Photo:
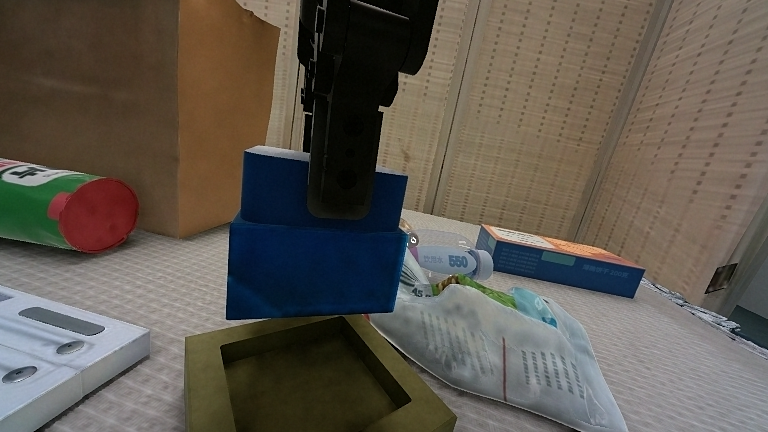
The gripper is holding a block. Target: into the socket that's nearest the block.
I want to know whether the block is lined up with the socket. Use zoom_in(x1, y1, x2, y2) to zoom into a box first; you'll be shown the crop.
zoom_in(160, 122, 470, 432)
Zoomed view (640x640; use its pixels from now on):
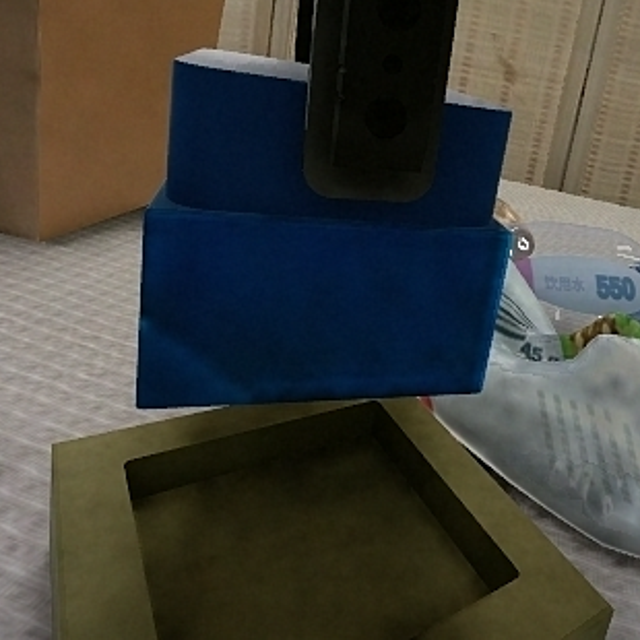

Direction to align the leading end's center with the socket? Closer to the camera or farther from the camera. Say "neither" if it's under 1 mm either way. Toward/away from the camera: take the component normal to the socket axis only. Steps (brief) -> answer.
Leading end at [314, 319], socket at [315, 516]
Gap along the axis ≈ 35.1 mm
Pushed straight in, it lands at [296, 444]
Its miss has a component of 71.2 px farther from the camera
Scale that way ≈ 3.14 px/mm
Offset = 71.2 / 3.14 = 22.7 mm
Answer: Closer

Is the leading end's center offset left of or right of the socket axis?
Left

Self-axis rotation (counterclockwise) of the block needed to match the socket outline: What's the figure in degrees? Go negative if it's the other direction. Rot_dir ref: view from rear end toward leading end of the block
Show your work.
Across its leading end, its midline runs from [164, 319] to [440, 320]
Matched to the socket, that would run from [165, 342] to [425, 303]
So it's rolled about 18° clockwise
Answer: 18

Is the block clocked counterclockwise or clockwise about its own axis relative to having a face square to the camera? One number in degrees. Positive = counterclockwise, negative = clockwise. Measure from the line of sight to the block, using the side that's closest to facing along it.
8

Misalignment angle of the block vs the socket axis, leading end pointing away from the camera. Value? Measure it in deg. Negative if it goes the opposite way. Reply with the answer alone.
0

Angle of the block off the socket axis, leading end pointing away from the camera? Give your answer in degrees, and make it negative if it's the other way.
0

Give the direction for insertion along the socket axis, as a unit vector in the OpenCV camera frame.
[-0.18, 0.96, 0.22]

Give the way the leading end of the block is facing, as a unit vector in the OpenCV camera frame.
[-0.17, 0.96, 0.23]
